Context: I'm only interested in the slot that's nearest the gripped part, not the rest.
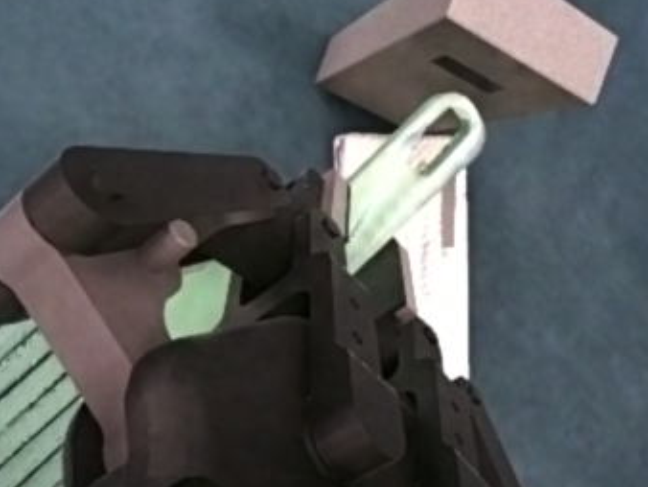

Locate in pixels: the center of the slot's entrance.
(467, 75)
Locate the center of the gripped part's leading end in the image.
(471, 109)
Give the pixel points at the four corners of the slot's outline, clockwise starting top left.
(429, 61), (445, 54), (506, 89), (487, 93)
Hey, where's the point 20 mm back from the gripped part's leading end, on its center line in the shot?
(424, 153)
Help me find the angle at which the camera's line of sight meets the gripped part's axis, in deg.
70
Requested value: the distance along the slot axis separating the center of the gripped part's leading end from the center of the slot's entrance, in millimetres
9.4
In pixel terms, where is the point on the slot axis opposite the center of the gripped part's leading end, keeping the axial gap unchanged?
(457, 103)
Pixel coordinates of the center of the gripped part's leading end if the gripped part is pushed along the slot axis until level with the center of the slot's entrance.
(481, 80)
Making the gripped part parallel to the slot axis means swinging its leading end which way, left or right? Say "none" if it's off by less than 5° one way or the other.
left
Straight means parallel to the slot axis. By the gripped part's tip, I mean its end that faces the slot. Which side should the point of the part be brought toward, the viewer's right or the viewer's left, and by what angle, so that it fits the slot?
The viewer's left, 26°
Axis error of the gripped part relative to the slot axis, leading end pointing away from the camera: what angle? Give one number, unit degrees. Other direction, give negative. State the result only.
4
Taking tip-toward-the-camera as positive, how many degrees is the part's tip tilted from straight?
-4 degrees
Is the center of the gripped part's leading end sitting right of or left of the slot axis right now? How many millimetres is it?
4.4 mm right
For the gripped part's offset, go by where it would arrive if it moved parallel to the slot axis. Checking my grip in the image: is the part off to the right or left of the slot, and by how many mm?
Right, 4.4 mm
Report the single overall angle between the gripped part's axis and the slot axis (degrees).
26
